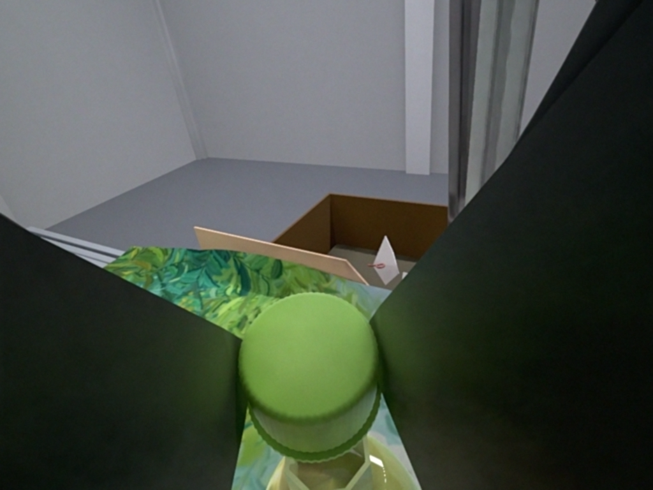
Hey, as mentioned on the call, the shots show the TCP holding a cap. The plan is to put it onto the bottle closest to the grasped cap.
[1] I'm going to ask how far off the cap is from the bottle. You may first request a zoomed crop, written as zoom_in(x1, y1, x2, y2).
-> zoom_in(120, 240, 370, 490)
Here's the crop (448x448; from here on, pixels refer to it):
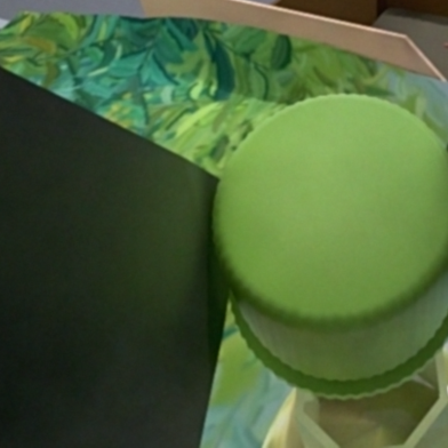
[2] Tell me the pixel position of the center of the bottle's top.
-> (371, 375)
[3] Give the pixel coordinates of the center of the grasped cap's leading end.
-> (348, 263)
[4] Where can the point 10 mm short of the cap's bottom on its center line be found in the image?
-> (343, 230)
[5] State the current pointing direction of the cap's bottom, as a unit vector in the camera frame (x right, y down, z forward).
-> [0.05, 0.69, 0.72]
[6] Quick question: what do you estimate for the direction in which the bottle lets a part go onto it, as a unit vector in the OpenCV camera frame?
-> [0.12, 0.85, 0.51]
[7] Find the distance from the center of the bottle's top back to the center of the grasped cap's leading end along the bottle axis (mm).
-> 31.8
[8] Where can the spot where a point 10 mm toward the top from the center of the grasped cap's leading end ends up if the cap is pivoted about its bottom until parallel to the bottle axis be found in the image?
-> (338, 213)
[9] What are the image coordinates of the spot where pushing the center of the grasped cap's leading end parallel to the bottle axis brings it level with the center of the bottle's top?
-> (374, 391)
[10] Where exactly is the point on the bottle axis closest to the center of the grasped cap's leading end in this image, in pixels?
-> (345, 247)
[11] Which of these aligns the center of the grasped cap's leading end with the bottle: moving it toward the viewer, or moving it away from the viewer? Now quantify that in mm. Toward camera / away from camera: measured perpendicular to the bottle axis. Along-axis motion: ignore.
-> 2.7 mm away
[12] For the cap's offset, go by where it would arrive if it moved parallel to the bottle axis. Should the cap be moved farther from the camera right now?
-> Yes
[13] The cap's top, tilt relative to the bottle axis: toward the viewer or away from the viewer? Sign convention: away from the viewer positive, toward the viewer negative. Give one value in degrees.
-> -16
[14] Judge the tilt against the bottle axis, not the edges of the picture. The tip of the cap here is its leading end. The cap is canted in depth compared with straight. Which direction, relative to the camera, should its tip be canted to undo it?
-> Toward the camera
